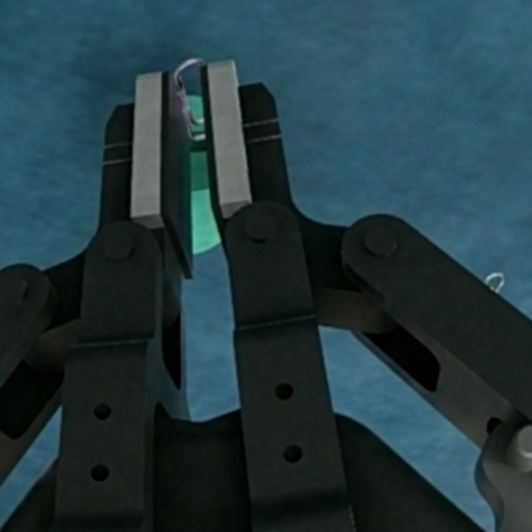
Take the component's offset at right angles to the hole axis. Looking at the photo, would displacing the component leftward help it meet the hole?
Yes
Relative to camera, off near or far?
Near
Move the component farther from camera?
Yes
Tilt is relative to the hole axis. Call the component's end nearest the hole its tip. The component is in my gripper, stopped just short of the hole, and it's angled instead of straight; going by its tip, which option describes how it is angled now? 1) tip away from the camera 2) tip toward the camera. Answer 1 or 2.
1
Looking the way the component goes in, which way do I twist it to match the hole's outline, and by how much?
Clockwise, 23°
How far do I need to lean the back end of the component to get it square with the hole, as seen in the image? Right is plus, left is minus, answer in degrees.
13°
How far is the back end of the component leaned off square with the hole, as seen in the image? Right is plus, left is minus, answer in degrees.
-13°
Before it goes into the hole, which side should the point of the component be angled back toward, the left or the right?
It should be angled back toward the left.
